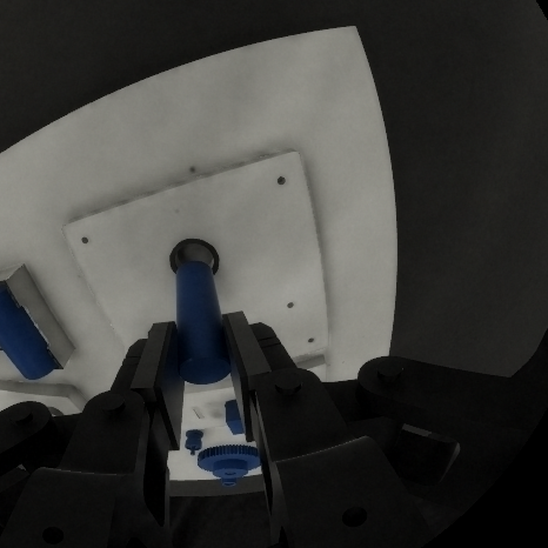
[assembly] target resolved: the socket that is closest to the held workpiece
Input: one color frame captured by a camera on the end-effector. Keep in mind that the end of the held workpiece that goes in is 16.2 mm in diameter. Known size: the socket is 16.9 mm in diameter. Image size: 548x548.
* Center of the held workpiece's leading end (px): (194, 275)
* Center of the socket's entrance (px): (194, 261)
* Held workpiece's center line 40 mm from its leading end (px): (202, 348)
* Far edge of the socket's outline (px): (191, 277)
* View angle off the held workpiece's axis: 37°
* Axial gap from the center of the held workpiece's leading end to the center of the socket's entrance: 4.3 mm
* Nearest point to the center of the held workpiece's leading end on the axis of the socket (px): (193, 266)
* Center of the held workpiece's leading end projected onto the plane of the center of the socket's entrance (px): (194, 270)
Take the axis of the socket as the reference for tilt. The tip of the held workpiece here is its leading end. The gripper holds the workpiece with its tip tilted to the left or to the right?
The tip is tilted to the left.
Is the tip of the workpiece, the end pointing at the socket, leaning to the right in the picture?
No
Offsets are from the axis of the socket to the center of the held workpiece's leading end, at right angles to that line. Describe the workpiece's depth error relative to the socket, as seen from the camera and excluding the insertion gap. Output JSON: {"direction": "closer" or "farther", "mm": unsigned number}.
{"direction": "farther", "mm": 4.5}
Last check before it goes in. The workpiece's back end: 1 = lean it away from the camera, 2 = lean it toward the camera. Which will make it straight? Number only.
2
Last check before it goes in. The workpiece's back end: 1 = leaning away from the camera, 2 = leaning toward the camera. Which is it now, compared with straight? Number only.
1
